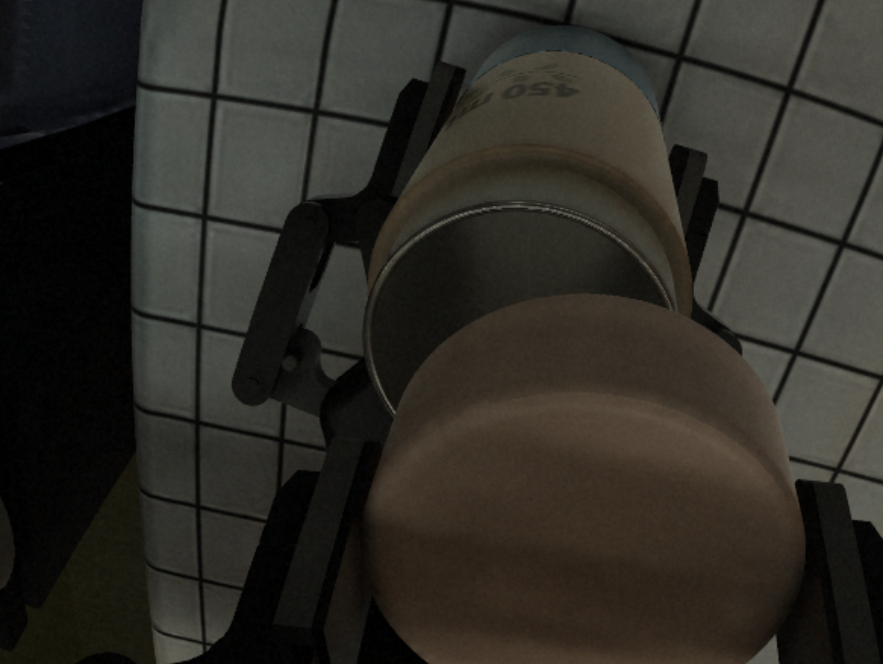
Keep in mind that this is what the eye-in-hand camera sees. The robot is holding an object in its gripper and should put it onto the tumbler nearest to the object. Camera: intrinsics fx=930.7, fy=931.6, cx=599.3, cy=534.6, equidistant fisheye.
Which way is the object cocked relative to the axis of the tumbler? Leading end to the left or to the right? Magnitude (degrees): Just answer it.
1 degree right
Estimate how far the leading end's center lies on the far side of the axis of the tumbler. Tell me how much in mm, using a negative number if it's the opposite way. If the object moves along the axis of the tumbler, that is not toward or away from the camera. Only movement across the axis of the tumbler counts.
8
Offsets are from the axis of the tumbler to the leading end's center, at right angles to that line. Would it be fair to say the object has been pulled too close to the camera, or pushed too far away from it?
pushed
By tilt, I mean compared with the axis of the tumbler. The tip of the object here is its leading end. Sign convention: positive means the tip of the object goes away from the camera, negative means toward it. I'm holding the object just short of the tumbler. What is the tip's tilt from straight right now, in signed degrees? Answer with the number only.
-2
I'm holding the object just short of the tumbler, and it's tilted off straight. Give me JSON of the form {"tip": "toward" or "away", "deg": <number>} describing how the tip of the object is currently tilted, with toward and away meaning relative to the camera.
{"tip": "toward", "deg": 2}
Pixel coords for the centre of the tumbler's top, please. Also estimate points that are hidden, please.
[519, 353]
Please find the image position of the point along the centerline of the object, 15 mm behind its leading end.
[583, 531]
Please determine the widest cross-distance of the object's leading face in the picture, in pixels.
392
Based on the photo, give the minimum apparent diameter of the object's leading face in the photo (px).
314
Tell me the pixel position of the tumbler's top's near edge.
[531, 200]
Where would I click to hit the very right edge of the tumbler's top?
[681, 368]
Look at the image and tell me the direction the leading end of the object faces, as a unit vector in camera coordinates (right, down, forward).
[0.02, -0.66, 0.75]
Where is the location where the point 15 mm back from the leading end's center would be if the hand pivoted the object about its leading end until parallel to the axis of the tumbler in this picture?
[585, 529]
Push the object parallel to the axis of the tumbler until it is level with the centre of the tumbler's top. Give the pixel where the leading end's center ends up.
[589, 398]
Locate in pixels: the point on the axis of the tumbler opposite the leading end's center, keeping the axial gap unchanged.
[508, 420]
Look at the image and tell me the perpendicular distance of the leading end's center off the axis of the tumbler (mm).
15
